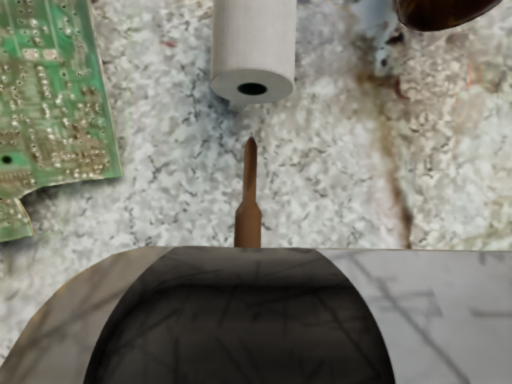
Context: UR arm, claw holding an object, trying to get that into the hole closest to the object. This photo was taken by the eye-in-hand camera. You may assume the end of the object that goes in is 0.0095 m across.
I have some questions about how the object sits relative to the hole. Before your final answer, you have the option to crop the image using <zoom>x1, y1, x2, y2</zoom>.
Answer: <zoom>140, 30, 350, 240</zoom>
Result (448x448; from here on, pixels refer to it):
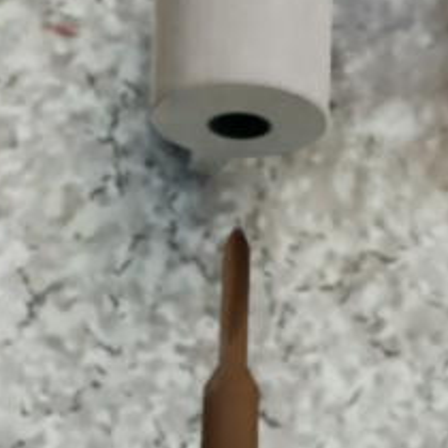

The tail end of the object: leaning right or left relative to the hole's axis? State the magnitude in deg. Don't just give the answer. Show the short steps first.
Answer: Leading end at [238, 214]
30 mm back along its center line: [232, 377]
If it were straight, that would be at [233, 378]
The difference has a component of 1.6 px left
At about 5.67 px/mm, that's 1.6 / 5.67 = 0.3 mm
Its tail end leans asin(0.3 / 30) = 1° that way, so its leading end points right
=> 1 degree left

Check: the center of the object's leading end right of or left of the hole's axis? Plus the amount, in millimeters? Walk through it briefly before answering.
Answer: Leading end at [238, 214], hole at [239, 126]
Gap along the axis ≈ 18.5 mm
Pushed straight in, it lands at [241, 113]
Its miss has a component of 1.1 px right
Scale that way ≈ 5.32 px/mm
Offset = 1.1 / 5.32 = 0.2 mm
=> 0.2 mm right

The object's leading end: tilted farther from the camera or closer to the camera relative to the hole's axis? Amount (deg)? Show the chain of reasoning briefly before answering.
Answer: If it were straight, the object would be seen about 76° from end-on
It's seen about 64° from end-on
Its tail end leans 76 - 64 = 12° closer to the camera, so its leading end points farther from the camera
=> 12 degrees farther

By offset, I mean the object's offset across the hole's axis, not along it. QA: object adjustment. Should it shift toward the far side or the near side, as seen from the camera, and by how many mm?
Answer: Far side, 6.0 mm

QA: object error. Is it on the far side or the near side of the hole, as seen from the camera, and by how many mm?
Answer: Near side, 6.0 mm
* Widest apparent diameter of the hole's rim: 59 px
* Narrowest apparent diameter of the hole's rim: 25 px
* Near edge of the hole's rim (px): [239, 113]
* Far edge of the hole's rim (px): [239, 138]
